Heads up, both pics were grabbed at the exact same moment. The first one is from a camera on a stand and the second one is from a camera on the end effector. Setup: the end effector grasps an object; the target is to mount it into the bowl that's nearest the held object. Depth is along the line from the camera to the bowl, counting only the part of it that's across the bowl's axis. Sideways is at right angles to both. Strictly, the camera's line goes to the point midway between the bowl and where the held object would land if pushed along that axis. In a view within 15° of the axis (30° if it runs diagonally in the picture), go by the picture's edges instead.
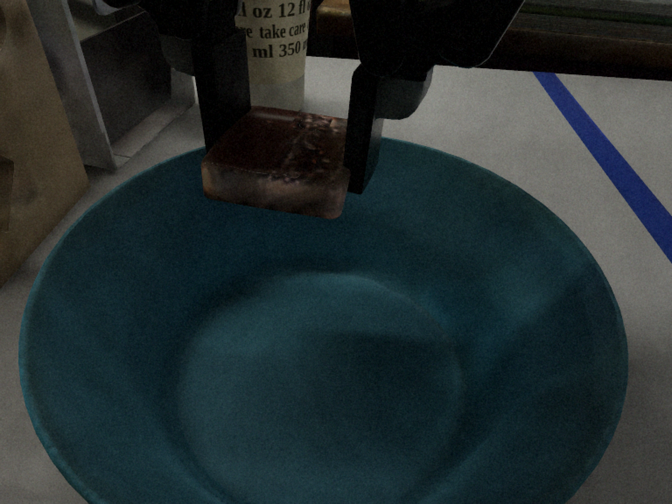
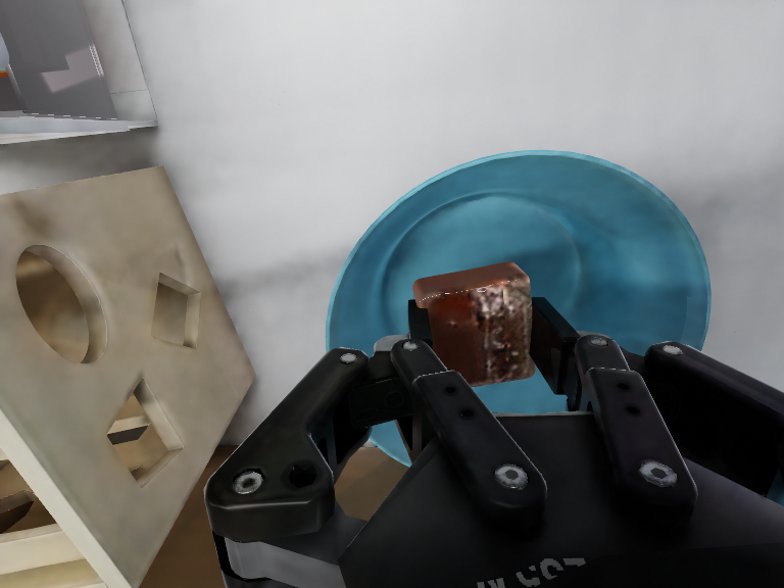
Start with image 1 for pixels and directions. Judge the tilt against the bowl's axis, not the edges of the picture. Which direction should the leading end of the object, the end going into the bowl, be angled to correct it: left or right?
right
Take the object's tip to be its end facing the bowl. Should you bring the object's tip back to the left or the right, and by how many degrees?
The right, 2°
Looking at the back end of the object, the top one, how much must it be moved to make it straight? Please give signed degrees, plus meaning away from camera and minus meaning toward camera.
-4°
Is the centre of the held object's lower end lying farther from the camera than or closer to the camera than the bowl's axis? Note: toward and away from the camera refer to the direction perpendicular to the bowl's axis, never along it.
farther
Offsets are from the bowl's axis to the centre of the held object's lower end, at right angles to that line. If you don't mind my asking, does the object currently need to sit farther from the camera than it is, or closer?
closer
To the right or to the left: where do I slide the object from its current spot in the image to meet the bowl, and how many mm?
To the right, 15.4 mm
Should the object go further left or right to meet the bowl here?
right
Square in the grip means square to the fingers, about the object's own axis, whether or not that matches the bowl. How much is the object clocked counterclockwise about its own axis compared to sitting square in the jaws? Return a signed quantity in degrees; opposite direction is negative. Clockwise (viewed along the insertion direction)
+9
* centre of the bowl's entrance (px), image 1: (331, 259)
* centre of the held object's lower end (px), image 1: (286, 176)
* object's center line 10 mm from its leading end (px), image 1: (286, 149)
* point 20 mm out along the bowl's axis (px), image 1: (334, 209)
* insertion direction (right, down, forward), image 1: [-0.05, 0.75, 0.66]
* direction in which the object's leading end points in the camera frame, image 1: [-0.08, 0.79, 0.61]
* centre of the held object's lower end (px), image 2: (468, 320)
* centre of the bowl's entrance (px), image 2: (513, 347)
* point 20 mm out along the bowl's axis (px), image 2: (525, 370)
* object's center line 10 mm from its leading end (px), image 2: (472, 329)
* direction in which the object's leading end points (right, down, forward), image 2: [0.01, -0.32, 0.95]
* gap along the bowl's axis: 13.3 mm
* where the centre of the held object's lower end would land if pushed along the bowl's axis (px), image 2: (463, 307)
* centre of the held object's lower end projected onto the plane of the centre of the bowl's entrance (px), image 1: (287, 207)
